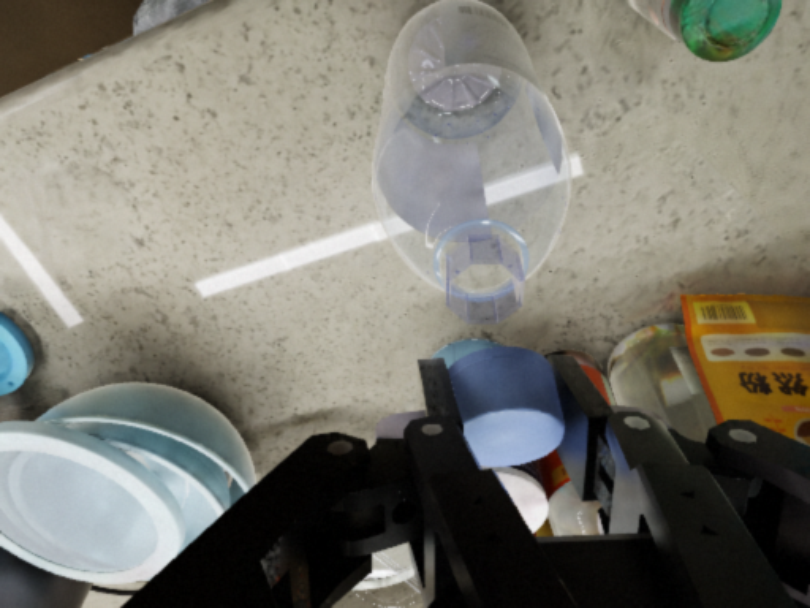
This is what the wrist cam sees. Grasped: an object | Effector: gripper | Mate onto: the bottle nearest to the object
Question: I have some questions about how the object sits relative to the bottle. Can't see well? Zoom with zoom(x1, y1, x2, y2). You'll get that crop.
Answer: zoom(340, 220, 600, 480)
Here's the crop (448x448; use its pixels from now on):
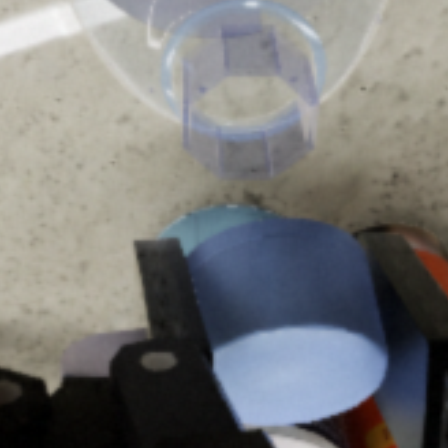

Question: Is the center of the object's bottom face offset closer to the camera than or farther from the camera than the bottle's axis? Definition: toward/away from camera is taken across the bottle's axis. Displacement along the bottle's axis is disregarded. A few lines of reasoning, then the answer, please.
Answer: Leading end at [271, 275], bottle at [249, 126]
Gap along the axis ≈ 26.8 mm
Pushed straight on, it lands at [257, 172]
Its miss has a component of 46.6 px farther from the camera
Scale that way ≈ 4.59 px/mm
Offset = 46.6 / 4.59 = 10.2 mm
Answer: farther

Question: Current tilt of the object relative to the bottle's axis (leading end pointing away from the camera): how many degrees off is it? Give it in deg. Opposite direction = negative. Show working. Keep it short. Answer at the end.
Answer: If it were straight, the object would be seen about 43° from end-on
It's seen about 56° from end-on
Its tail end leans 56 - 43 = 13° farther from the camera, so its leading end points closer to the camera
Answer: -13
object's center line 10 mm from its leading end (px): [280, 330]
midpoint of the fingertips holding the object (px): [265, 292]
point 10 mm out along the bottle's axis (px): [254, 161]
